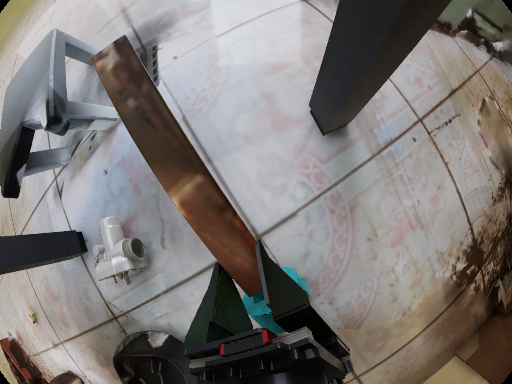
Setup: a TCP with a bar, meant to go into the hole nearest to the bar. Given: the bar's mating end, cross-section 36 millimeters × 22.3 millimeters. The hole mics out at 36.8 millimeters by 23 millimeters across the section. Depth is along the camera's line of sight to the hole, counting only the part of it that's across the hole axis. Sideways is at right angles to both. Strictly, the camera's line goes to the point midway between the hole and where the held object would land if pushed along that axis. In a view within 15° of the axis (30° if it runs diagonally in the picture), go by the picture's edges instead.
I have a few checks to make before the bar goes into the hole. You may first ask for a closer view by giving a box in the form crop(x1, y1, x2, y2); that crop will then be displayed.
crop(150, 200, 320, 370)
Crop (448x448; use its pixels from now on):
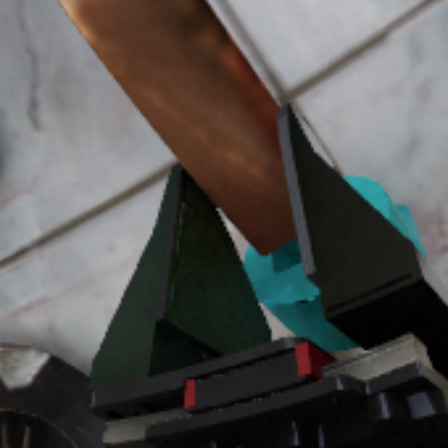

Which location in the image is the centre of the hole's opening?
[312, 235]

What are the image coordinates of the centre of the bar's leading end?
[296, 215]

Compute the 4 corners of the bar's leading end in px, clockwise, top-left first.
[249, 225], [329, 173], [348, 202], [261, 259]

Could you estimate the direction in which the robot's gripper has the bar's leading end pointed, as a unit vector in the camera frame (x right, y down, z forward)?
[0.52, 0.82, 0.25]

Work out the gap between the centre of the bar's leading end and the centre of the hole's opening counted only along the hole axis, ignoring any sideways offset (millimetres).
17.0

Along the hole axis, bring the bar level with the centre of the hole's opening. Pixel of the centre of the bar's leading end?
[320, 243]

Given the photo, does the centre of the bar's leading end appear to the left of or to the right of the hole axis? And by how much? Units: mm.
0.2 mm right

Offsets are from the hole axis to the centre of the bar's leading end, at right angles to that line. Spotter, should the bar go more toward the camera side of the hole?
No

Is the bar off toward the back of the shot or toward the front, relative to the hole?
Toward the front

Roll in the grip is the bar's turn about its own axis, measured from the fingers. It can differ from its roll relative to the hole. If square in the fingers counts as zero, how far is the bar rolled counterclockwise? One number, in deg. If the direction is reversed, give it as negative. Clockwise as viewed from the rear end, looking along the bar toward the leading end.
15

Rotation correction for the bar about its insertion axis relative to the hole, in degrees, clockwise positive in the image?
+10

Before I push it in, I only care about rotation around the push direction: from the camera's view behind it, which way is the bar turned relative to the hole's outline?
Counterclockwise
